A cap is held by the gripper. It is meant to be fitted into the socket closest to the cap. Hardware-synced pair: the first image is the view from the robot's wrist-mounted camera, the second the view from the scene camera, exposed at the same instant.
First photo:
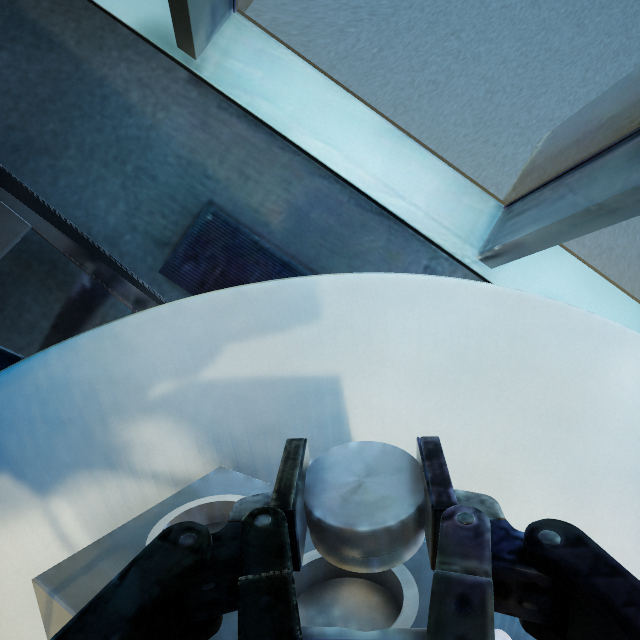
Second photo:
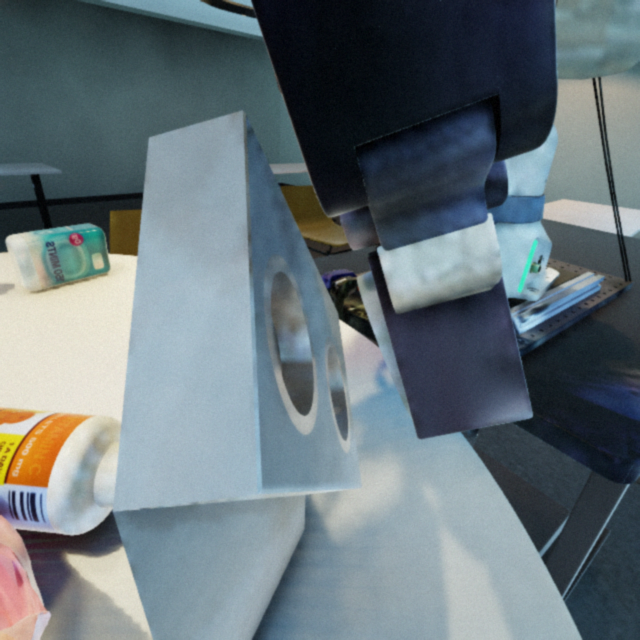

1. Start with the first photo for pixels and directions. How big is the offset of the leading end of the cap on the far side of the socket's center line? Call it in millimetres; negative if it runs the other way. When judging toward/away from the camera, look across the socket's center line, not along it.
2.4
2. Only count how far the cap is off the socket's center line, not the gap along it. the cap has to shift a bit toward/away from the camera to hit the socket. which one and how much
toward, 2.4 mm
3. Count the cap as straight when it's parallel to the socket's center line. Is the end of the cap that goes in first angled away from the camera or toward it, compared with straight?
away
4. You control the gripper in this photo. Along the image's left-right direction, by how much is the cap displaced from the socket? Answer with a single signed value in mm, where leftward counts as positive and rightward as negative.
-10.6 mm
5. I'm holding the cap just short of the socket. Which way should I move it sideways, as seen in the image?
Left.
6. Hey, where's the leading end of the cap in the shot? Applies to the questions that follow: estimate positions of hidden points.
(367, 522)
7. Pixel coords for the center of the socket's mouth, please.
(341, 594)
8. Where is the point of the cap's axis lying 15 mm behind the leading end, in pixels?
(363, 486)
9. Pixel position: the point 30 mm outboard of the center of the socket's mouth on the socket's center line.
(333, 515)
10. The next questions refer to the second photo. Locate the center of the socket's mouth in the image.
(295, 342)
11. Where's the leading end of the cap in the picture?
(385, 347)
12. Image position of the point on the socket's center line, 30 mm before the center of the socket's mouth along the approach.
(401, 323)
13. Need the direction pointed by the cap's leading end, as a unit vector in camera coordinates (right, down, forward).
[-0.91, 0.37, 0.19]
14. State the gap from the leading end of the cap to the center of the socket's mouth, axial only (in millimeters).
24.8 mm
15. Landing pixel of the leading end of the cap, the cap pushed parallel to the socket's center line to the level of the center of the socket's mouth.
(290, 364)
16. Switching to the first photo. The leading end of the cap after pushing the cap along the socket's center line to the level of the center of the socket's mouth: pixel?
(372, 586)
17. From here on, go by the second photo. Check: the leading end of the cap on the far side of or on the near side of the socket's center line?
near side
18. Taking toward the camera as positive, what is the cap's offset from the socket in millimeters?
9.4 mm
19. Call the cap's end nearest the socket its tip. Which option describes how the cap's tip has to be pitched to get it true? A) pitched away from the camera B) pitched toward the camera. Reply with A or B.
B
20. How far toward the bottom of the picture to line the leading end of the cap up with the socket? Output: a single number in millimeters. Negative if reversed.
-5.5
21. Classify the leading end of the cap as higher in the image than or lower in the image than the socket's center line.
lower
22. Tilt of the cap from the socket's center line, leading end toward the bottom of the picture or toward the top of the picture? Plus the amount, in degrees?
down, 11 deg
